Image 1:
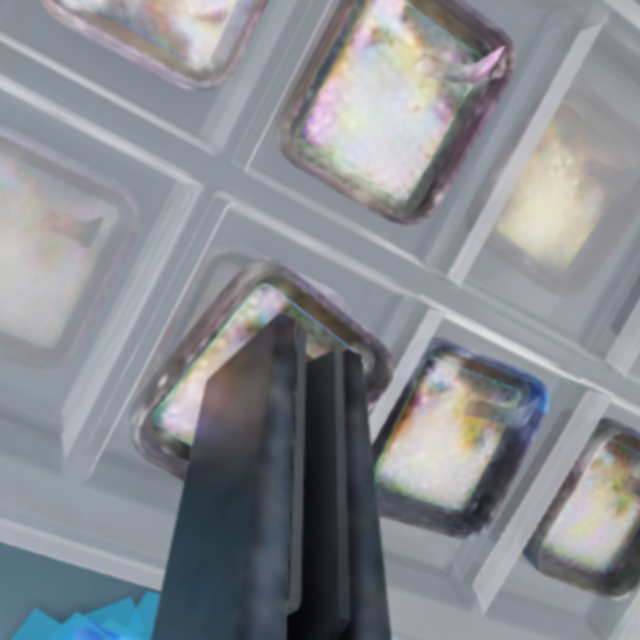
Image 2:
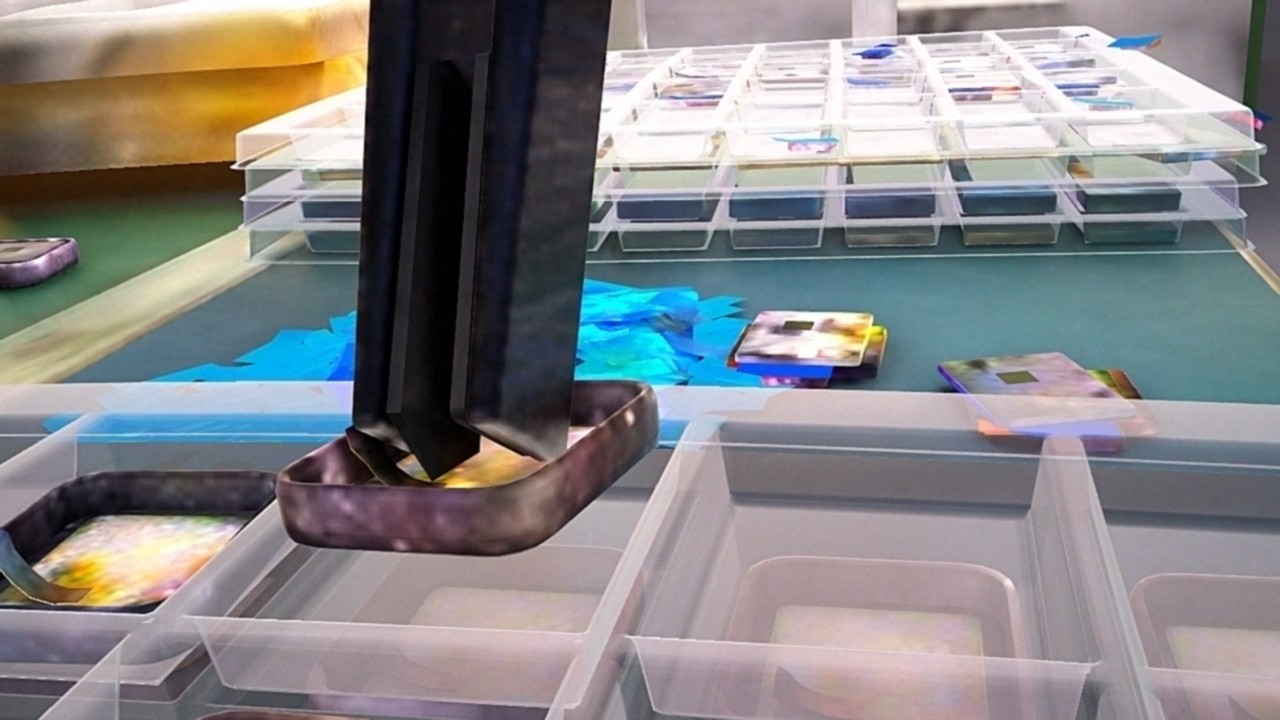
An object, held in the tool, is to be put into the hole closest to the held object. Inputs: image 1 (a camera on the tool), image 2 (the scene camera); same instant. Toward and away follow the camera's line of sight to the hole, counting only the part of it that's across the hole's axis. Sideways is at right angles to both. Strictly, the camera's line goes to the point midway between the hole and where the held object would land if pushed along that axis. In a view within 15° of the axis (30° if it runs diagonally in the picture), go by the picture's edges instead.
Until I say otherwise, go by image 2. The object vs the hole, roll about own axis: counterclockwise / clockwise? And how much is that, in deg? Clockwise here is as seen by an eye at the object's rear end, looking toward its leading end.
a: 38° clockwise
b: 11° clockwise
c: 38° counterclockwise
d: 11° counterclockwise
b
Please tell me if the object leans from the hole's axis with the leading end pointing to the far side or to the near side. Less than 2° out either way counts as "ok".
near side
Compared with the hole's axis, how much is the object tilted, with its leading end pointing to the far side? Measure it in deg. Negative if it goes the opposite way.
-5
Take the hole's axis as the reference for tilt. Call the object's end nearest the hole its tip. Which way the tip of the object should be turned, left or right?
It should be turned to the left.
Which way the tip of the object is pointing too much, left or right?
It points too much to the right.
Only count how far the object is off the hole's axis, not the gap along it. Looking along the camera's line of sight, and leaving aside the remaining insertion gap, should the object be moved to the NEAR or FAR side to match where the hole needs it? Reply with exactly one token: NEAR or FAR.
FAR
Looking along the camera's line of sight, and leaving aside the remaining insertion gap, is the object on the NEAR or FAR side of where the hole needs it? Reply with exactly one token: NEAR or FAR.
NEAR
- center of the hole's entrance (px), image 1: (263, 388)
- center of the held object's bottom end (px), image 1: (258, 383)
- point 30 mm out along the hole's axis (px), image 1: (298, 449)
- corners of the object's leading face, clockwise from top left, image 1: (258, 242), (390, 348), (258, 505), (112, 420)
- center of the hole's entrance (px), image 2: (470, 505)
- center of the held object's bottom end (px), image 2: (484, 490)
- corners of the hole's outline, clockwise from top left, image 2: (184, 612), (394, 415), (687, 423), (583, 638)
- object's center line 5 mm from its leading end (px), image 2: (478, 456)
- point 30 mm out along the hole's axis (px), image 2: (449, 299)
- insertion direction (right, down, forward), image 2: [0.05, 0.95, 0.32]
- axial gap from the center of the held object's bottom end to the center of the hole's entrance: 3.0 mm
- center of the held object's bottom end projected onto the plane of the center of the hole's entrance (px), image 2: (486, 510)
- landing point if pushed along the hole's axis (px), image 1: (255, 378)
